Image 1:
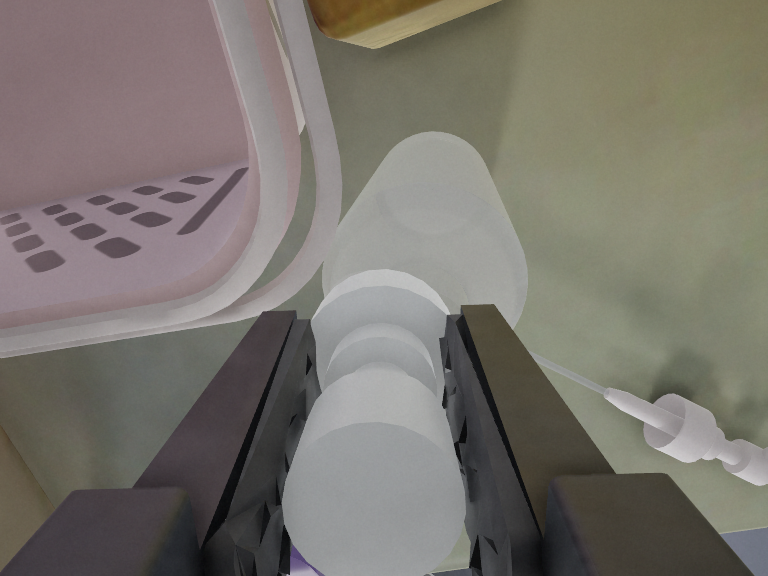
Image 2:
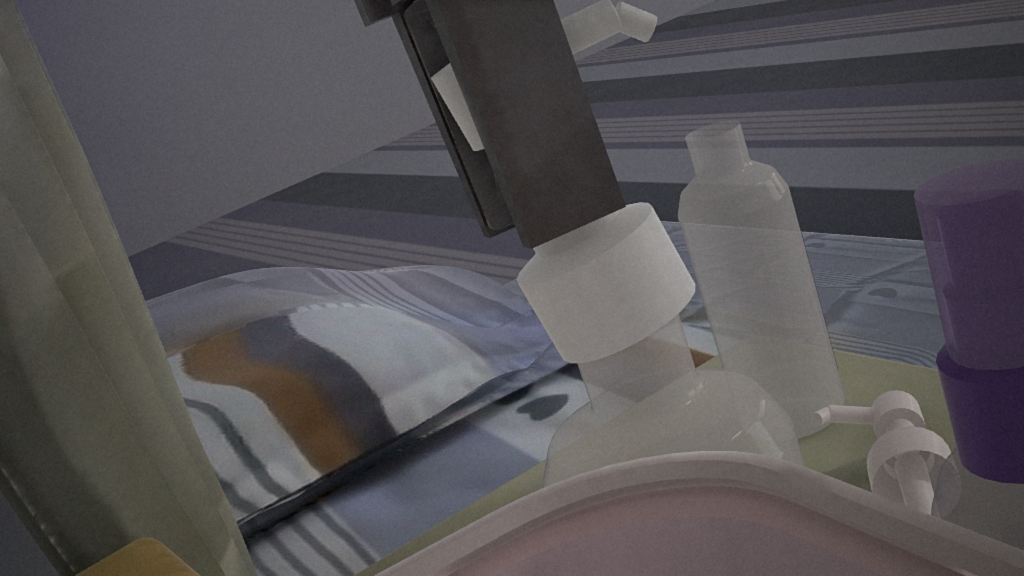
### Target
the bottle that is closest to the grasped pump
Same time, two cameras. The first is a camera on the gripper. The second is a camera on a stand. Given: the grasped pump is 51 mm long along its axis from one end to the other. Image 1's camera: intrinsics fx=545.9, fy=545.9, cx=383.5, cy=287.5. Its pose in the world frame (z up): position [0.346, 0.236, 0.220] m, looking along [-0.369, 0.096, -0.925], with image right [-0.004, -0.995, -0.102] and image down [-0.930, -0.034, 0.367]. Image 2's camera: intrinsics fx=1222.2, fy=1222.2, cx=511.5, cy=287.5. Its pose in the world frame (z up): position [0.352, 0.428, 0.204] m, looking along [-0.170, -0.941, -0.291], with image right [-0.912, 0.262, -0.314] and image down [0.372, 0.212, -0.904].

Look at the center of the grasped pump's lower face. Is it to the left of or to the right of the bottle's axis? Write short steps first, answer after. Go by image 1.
Leading end at (383, 338), bottle at (420, 307)
Gap along the axis ≈ 15.4 mm
Pushed straight on, it lands at (390, 304)
Its miss has a component of 30.1 px to the left
Scale that way ≈ 4.98 px/mm
Offset = 30.1 / 4.98 = 6.0 mm
Answer: Left

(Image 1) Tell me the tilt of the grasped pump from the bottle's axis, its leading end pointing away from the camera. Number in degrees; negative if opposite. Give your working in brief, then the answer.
If it were straight, the grasped pump would be seen about 28° from end-on
It's seen about 18° from end-on
Its rear end leans 28 - 18 = 10° nearer to the camera, so its leading end points further from the camera
Answer: +10
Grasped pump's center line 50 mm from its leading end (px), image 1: (369, 522)
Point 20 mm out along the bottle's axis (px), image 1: (416, 355)
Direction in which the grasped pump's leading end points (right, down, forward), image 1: [0.02, -0.23, 0.97]
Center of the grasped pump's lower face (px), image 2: (628, 322)
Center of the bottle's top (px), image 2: (644, 392)
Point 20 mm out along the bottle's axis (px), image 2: (611, 287)
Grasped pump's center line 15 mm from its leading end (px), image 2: (587, 244)
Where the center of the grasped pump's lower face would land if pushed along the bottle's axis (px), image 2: (654, 404)

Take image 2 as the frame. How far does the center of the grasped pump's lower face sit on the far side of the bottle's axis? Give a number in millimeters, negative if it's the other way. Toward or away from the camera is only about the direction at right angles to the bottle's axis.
-5.9

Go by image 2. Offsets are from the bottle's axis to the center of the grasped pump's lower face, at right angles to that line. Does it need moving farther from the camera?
Yes.
